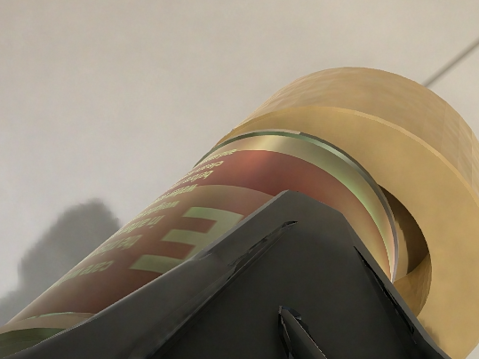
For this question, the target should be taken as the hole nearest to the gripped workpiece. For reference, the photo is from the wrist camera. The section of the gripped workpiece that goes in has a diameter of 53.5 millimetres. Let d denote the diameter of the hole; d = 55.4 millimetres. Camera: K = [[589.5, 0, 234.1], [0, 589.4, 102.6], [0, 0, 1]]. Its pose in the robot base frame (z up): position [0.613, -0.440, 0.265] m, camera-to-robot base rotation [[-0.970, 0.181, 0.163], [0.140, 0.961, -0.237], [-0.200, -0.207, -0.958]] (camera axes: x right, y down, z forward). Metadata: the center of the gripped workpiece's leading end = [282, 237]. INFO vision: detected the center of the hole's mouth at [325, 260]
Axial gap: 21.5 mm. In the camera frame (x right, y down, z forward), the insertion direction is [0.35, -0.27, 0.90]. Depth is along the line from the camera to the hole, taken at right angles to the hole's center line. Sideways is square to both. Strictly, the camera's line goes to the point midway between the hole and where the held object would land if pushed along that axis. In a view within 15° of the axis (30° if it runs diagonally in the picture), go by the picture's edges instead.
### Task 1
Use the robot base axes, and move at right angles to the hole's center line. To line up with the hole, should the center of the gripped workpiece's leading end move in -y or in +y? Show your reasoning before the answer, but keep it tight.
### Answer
Move right ≈ 12.2 mm, along [-0.80, 0.59, -0.06]
Move away from the camera ≈ 13.7 mm, along [0.54, 0.68, -0.49]
y: 12.2 × 0.59 + 13.7 × 0.68 = 16.5 mm
=> +y
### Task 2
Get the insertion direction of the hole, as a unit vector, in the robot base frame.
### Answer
[-0.25, -0.42, -0.87]
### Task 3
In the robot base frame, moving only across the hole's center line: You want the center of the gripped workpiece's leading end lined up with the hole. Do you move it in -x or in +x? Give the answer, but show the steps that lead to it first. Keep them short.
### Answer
Move right ≈ 12.2 mm, along [-0.80, 0.59, -0.06]
Move away from the camera ≈ 13.7 mm, along [0.54, 0.68, -0.49]
x: 12.2 × -0.8 + 13.7 × 0.54 = -2.4 mm
=> -x
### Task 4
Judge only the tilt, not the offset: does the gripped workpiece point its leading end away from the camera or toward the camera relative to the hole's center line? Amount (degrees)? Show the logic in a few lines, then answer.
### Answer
If it were straight, the gripped workpiece would be seen about 33° from end-on
It's seen about 29° from end-on
Its back end leans 33 - 29 = 4° toward the camera, so its leading end points away from the camera
=> away, 4°
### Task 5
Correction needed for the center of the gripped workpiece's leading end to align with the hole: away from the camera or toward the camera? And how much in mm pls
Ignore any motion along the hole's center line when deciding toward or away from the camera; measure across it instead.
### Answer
away, 13.7 mm
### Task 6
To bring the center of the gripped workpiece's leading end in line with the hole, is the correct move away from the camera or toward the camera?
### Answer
away
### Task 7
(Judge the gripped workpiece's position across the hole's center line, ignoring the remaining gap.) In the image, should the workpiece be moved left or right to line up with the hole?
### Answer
Right
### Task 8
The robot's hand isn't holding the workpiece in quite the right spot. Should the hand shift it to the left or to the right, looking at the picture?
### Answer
It should shift it to the right.
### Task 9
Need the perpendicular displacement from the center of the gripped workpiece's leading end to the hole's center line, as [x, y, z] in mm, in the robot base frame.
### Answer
[-2.3, 16.6, -7.4]
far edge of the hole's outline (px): [288, 331]
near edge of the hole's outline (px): [368, 178]
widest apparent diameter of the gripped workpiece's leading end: 230 px
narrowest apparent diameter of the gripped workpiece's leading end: 199 px
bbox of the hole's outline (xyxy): [232, 165, 431, 347]
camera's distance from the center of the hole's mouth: 17.0 cm
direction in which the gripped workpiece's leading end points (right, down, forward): [0.32, -0.22, 0.92]
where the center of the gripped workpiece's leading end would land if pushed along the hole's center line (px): [304, 199]
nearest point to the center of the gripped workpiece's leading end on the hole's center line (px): [306, 305]
